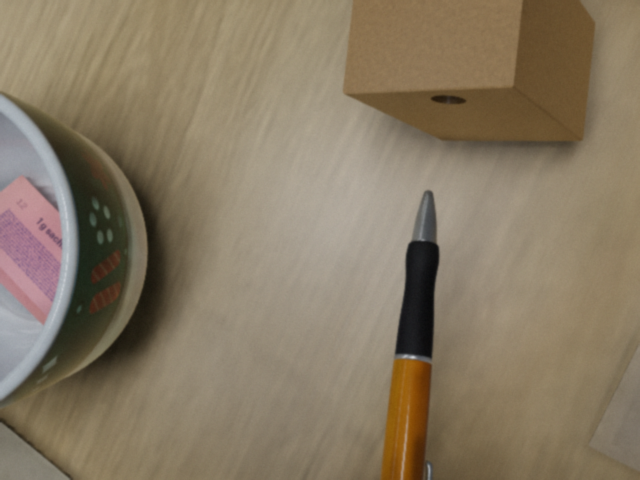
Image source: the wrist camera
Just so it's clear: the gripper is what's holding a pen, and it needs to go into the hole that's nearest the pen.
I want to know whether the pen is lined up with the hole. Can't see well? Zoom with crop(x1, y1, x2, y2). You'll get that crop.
crop(260, 30, 590, 360)
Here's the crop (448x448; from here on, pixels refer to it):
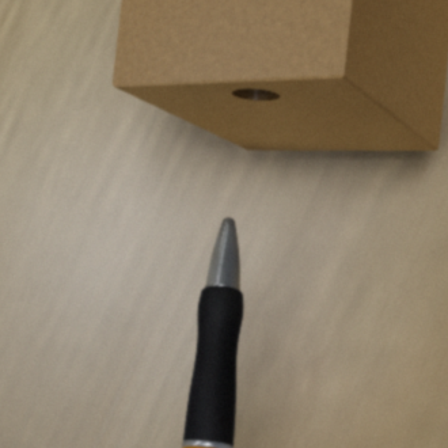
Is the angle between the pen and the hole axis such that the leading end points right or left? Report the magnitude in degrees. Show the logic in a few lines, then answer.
Leading end at (228, 219)
50 mm back along its center line: (208, 435)
If it were straight, that would be at (204, 435)
The difference has a component of 4.2 px right
At about 4.56 px/mm, that's 4.2 / 4.56 = 0.9 mm
Its tail end leans asin(0.9 / 50) = 1° that way, so its leading end points left
Answer: 1° left
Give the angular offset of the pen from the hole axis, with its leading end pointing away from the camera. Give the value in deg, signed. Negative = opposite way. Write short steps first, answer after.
If it were straight, the pen would be seen about 84° from end-on
It's seen about 69° from end-on
Its tail end leans 84 - 69 = 15° towards the camera, so its leading end points away from the camera
Answer: 15
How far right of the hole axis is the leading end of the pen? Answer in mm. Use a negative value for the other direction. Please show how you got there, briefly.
Leading end at (228, 219), hole at (255, 94)
Gap along the axis ≈ 29.3 mm
Pushed straight in, it lands at (242, 93)
Its miss has a component of 13.1 px left
Scale that way ≈ 4.39 px/mm
Offset = 13.1 / 4.39 = 3.0 mm
Answer: -3.0
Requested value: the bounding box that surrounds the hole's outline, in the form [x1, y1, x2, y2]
[231, 88, 279, 100]
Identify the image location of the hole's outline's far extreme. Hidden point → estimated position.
(255, 100)
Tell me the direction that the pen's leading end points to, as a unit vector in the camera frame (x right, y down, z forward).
[0.13, -0.95, 0.29]
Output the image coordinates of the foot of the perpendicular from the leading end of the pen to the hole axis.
(241, 220)
